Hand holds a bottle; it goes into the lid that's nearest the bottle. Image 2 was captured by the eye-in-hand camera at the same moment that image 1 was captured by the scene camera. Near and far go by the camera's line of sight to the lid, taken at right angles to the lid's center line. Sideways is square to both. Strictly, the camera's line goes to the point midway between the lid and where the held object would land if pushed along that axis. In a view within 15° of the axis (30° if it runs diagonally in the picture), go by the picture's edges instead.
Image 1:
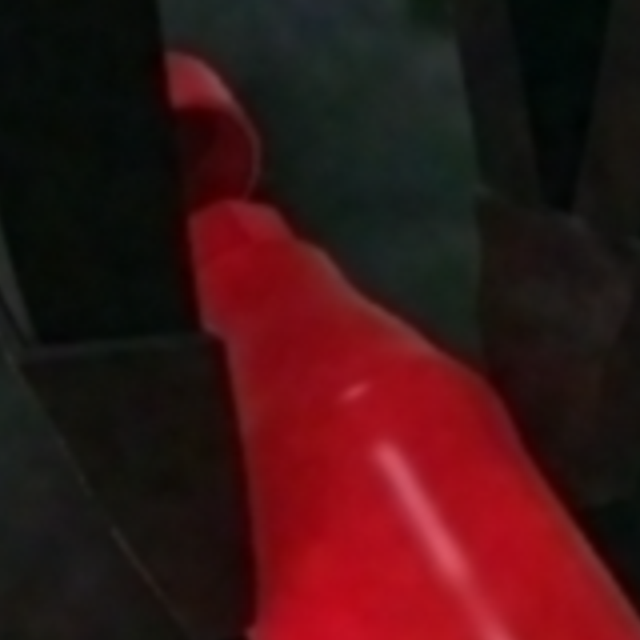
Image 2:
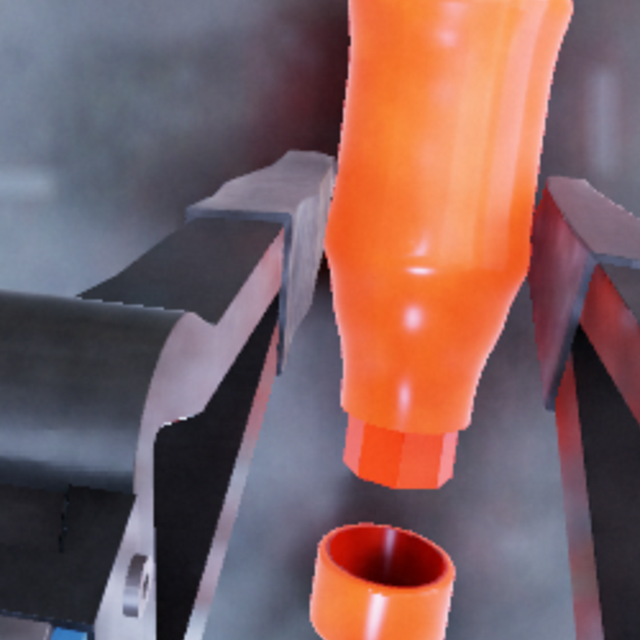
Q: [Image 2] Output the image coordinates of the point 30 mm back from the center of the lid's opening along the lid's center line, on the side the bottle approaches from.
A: (416, 364)
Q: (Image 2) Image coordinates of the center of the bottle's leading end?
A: (397, 468)
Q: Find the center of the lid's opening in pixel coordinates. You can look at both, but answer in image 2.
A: (386, 555)
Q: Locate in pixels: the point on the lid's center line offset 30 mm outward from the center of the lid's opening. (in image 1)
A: (280, 347)
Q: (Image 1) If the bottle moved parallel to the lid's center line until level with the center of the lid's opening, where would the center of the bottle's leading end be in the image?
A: (179, 192)
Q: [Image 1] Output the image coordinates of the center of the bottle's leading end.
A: (219, 259)
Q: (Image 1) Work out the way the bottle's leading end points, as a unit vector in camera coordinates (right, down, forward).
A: [-0.26, -0.54, 0.80]
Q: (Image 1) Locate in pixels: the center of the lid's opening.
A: (177, 177)
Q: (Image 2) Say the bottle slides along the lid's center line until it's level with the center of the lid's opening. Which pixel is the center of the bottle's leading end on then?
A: (385, 548)
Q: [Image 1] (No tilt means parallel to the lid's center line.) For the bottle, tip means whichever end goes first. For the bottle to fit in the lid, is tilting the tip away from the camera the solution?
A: Yes
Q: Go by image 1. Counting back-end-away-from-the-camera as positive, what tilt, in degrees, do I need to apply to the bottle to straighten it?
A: -2 degrees
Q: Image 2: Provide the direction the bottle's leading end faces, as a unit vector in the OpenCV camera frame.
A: [-0.10, 0.98, 0.17]
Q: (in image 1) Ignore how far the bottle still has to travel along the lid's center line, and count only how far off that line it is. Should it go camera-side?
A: Yes.
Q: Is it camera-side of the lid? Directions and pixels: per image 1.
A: No.
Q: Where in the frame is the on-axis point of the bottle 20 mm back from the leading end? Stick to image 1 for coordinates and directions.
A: (296, 388)
